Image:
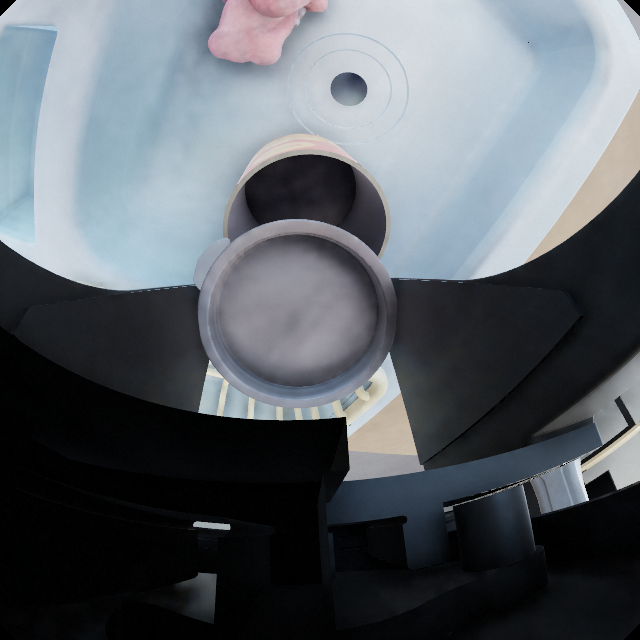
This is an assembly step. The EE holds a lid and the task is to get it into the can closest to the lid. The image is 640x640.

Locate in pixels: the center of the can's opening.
(307, 233)
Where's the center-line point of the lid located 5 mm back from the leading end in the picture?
(297, 321)
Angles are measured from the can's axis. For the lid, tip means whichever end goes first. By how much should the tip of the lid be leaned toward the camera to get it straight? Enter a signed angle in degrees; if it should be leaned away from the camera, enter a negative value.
22°
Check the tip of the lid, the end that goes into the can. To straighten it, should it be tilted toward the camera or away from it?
Toward the camera
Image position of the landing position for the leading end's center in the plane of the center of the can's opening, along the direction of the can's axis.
(295, 279)
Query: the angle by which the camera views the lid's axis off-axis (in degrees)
19
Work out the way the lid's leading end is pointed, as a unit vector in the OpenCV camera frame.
[-0.08, -0.34, 0.94]
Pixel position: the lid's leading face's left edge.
(216, 325)
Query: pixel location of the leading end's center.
(297, 316)
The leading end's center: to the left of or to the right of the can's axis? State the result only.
Left
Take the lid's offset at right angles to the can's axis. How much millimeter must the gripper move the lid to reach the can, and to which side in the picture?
6.5 mm to the right
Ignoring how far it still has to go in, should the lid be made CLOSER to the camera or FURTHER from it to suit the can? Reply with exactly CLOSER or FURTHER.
CLOSER
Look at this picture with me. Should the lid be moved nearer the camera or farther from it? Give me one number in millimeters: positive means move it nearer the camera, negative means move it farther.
+20.1 mm
